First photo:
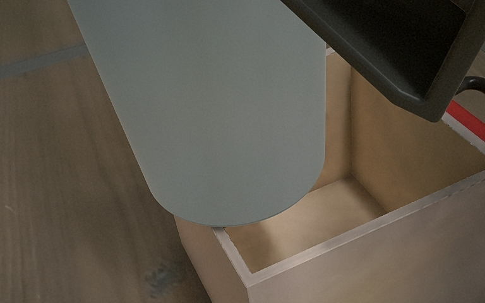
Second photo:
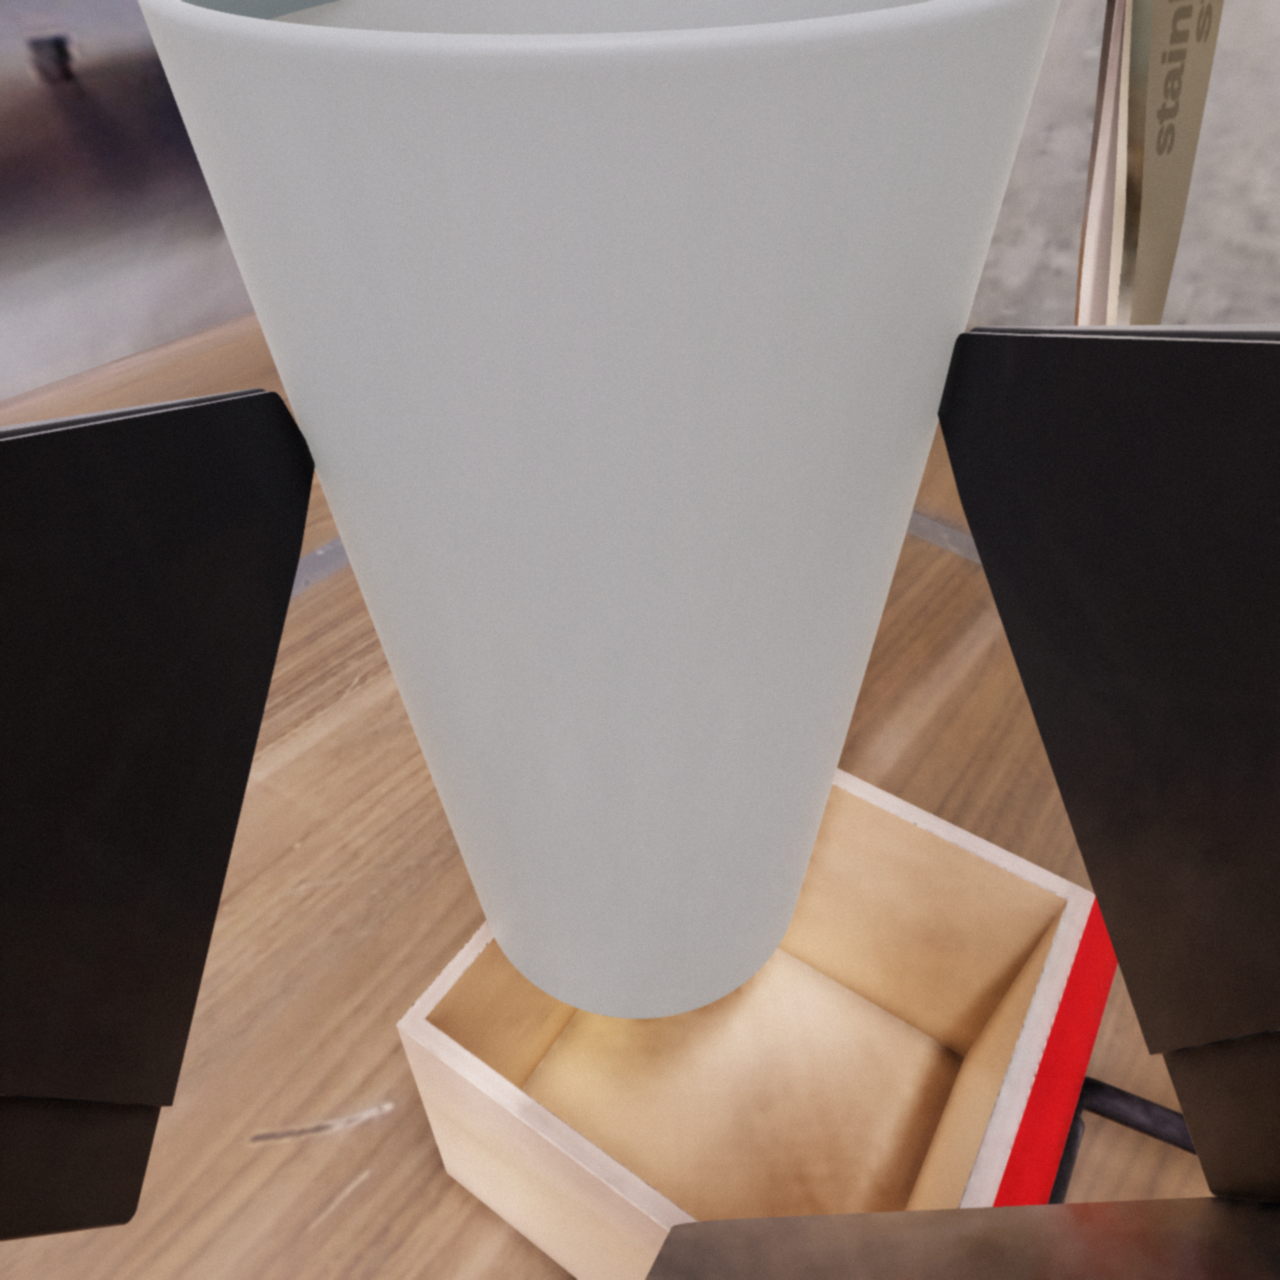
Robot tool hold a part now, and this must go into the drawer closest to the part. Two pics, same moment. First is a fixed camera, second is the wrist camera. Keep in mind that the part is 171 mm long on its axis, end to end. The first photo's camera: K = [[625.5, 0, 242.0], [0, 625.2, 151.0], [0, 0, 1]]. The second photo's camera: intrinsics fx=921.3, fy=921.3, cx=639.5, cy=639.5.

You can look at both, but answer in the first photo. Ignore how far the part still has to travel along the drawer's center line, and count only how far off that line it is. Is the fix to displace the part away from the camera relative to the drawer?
Yes
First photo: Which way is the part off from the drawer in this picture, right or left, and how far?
Left, 31.6 mm
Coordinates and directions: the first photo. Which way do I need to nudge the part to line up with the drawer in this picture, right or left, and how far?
Right, 31.6 mm
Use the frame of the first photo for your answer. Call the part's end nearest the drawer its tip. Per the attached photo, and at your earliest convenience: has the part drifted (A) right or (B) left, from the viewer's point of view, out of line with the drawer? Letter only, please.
B
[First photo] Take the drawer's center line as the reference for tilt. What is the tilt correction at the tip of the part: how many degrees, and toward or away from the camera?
3° toward the camera
